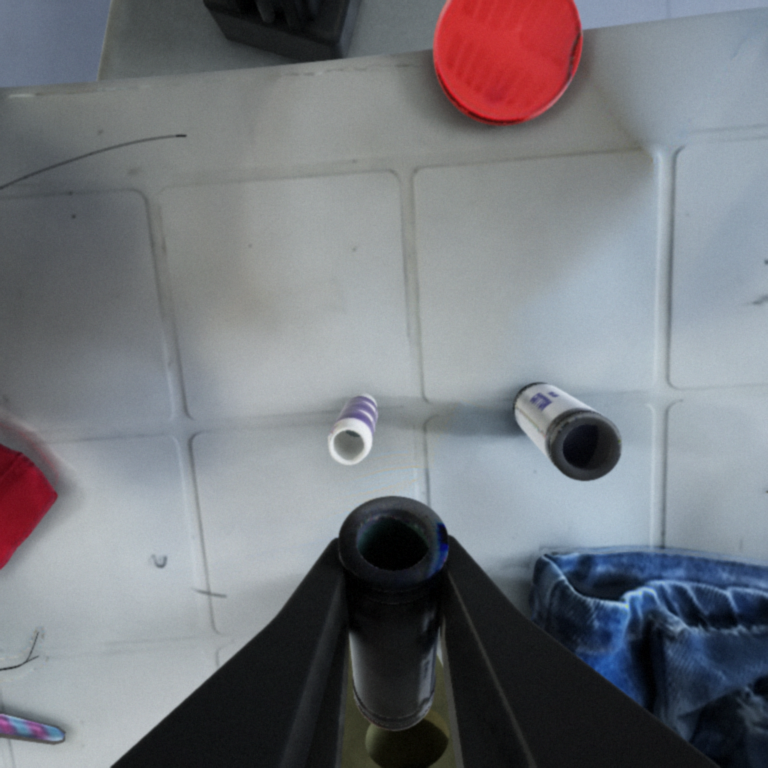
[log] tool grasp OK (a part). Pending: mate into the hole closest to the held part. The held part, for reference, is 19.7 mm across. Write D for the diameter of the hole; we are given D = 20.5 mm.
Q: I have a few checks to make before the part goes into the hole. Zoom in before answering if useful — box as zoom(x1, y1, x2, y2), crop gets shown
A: zoom(120, 308, 580, 768)
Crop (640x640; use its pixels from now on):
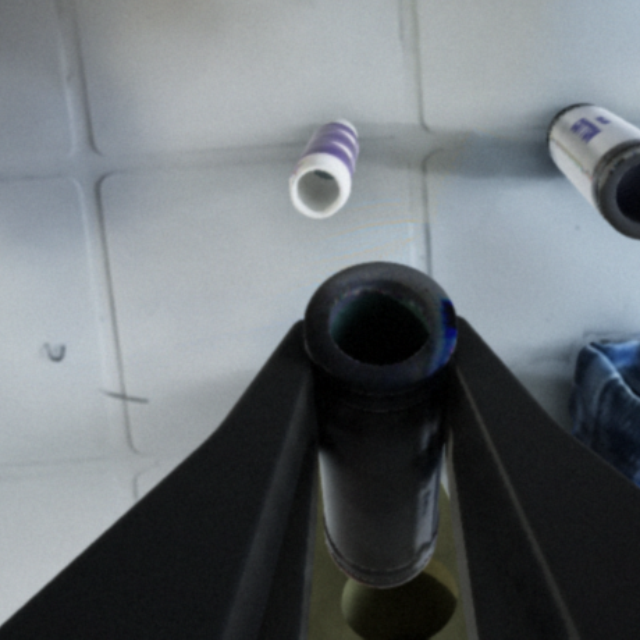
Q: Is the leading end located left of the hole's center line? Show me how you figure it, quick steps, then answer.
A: Leading end at (381, 525), hole at (399, 595)
Gap along the axis ≈ 13.7 mm
Pushed straight in, it lands at (389, 594)
Its miss has a component of 9.6 px left
Scale that way ≈ 5.65 px/mm
Offset = 9.6 / 5.65 = 1.7 mm
Answer: Yes
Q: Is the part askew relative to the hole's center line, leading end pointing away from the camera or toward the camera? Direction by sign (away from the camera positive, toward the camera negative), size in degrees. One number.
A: +28
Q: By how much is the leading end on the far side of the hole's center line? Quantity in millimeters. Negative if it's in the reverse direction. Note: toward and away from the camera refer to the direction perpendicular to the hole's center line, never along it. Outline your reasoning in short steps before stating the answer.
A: Leading end at (381, 525), hole at (399, 595)
Gap along the axis ≈ 13.7 mm
Pushed straight in, it lands at (389, 594)
Its miss has a component of 2.7 px away from the camera
Scale that way ≈ 4.59 px/mm
Offset = 2.7 / 4.59 = 0.6 mm
Answer: +0.6
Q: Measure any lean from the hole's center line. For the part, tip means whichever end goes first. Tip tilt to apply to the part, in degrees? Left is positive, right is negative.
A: -3°
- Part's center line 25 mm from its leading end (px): (380, 449)
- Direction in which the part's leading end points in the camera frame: [0.01, 0.80, 0.60]
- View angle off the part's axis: 24°
